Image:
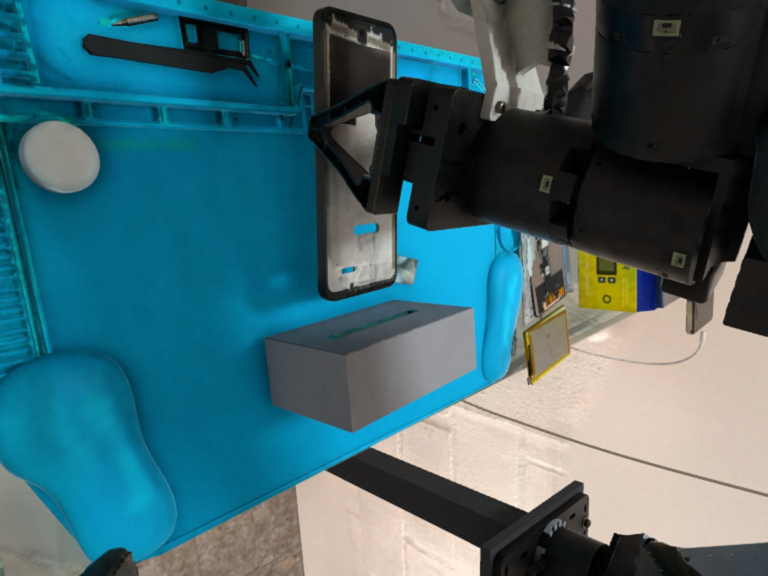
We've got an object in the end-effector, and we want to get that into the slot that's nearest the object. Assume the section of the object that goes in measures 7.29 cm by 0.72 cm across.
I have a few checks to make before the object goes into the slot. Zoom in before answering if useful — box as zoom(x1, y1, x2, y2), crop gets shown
zoom(120, 0, 580, 460)
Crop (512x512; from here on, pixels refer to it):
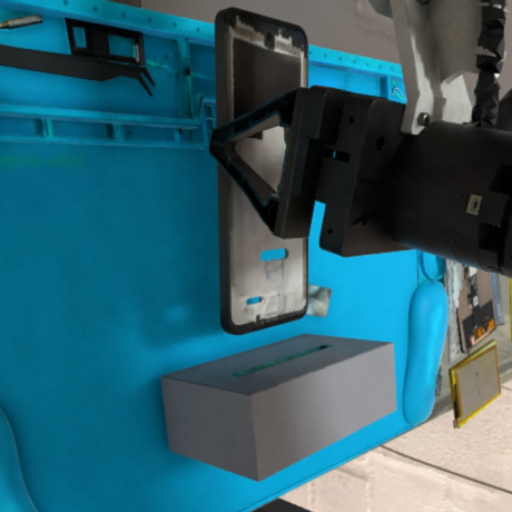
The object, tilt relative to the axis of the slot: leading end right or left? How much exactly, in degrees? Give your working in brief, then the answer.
Leading end at (267, 326)
50 mm back along its center line: (265, 240)
If it were straight, that would be at (260, 240)
The difference has a component of 5.5 px right
At about 1.76 px/mm, that's 5.5 / 1.76 = 3.1 mm
Its back end leans asin(3.1 / 50) = 4° that way, so its leading end points left
=> left, 4°
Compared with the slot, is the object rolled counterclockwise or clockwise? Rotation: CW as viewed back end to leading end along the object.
counterclockwise
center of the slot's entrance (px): (285, 359)
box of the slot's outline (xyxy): [235, 345, 329, 374]
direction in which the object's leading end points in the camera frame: [0.01, 0.98, 0.19]
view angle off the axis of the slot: 76°
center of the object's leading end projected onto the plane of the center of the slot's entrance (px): (270, 361)
